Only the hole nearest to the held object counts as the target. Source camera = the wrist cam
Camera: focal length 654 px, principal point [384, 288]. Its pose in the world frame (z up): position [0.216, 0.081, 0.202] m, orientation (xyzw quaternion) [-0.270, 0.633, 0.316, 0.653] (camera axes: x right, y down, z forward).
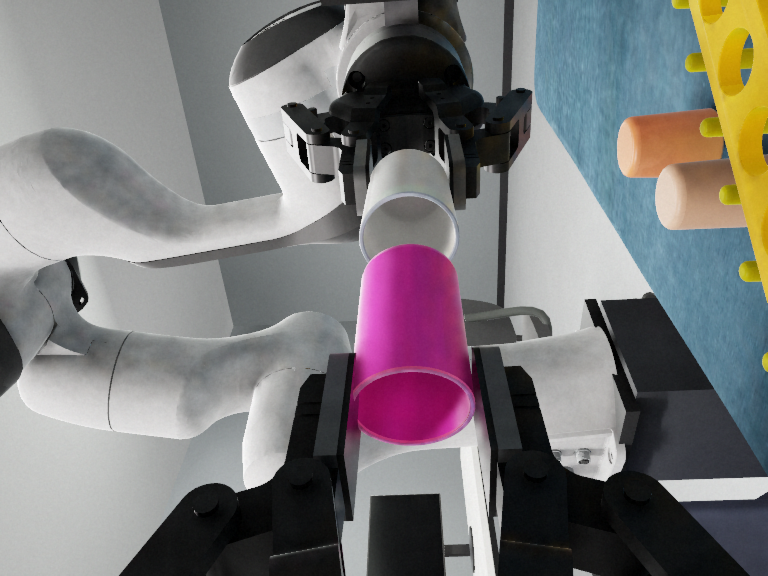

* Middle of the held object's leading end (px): [409, 274]
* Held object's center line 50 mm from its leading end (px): [414, 404]
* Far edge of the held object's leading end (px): [410, 305]
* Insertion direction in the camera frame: [0.01, -0.52, 0.85]
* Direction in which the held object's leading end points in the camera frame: [0.00, -0.68, 0.73]
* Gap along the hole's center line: 31 mm
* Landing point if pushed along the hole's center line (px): [407, 229]
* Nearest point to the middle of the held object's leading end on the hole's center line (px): [411, 284]
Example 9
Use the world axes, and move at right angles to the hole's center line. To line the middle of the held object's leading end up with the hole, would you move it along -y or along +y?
+y
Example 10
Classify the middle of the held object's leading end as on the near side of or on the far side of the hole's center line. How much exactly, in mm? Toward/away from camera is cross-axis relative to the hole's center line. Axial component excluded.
Near side, 4 mm
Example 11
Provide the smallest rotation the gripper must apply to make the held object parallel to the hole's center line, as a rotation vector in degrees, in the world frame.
[0, 0, 11]
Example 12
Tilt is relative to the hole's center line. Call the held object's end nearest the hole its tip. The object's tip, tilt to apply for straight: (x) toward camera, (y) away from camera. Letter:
y
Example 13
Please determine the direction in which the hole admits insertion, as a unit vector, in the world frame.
[0.95, 0.30, 0.01]
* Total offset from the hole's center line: 4 mm
